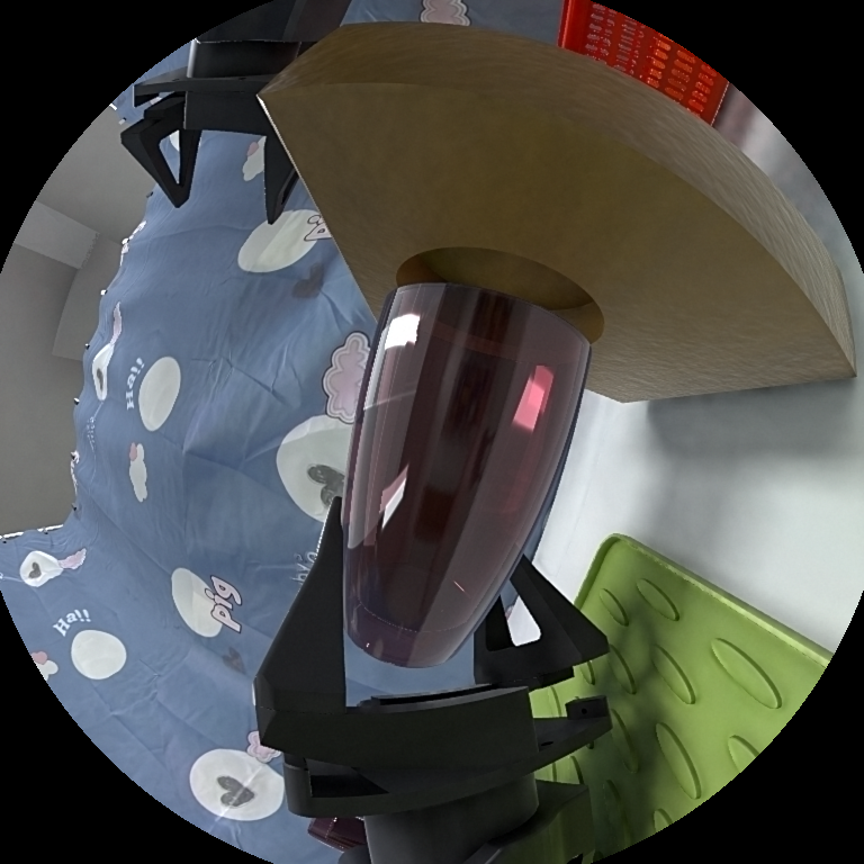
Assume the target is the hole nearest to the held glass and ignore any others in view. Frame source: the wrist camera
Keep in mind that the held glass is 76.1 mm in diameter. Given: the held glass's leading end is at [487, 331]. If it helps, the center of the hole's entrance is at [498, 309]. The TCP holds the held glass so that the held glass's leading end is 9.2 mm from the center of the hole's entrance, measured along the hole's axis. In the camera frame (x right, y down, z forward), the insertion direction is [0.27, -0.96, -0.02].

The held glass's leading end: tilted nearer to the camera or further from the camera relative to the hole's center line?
Nearer
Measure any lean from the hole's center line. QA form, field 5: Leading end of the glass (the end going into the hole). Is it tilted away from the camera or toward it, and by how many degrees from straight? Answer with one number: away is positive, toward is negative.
-3°
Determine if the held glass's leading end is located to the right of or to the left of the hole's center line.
Left
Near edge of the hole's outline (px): [513, 254]
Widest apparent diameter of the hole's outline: 215 px
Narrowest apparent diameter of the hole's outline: 89 px
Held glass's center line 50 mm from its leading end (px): [450, 465]
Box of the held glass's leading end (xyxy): [385, 281, 591, 365]
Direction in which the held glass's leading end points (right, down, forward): [0.26, -0.96, -0.06]
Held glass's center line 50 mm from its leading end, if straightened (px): [449, 465]
